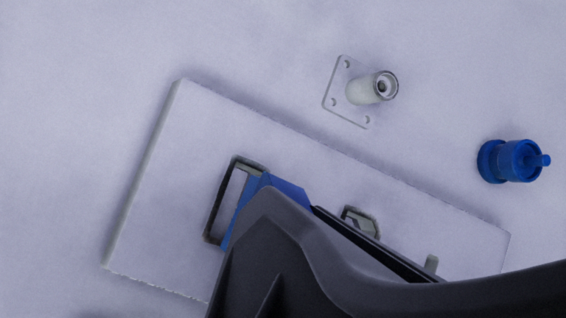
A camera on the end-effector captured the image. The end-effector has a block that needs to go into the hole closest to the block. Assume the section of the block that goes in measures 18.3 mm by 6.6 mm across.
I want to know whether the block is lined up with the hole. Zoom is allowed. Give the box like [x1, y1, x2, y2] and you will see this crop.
[120, 90, 330, 300]
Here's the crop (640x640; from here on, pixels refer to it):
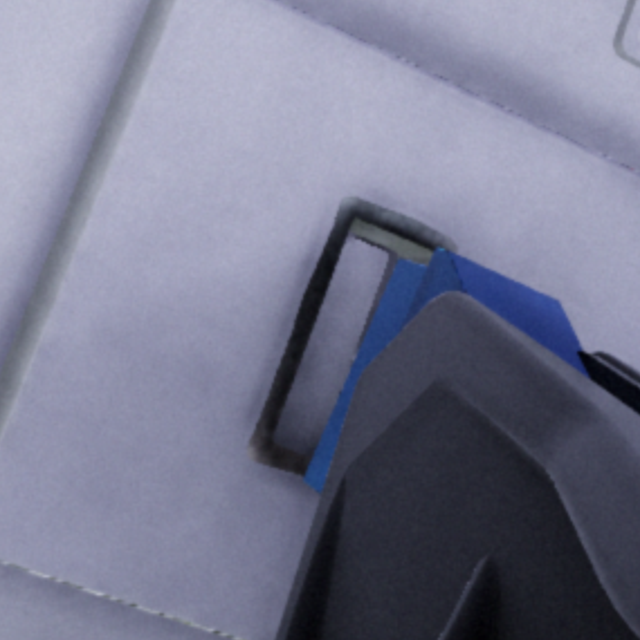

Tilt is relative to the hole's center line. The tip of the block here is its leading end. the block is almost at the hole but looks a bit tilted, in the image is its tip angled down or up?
its tip is angled up.

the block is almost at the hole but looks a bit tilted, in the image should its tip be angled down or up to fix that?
its tip should be angled down.

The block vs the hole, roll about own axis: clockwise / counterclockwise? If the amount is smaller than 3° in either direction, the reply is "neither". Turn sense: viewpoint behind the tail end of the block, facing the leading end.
neither

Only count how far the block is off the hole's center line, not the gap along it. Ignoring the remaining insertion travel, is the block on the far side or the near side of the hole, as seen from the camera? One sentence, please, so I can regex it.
It is on the near side.

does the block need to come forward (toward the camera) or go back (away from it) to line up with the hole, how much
back, 3.4 mm

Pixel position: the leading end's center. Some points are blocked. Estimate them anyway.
[388, 384]

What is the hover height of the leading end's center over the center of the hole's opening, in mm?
15.6 mm

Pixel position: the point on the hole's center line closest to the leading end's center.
[433, 351]

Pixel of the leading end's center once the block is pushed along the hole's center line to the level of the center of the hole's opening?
[314, 374]
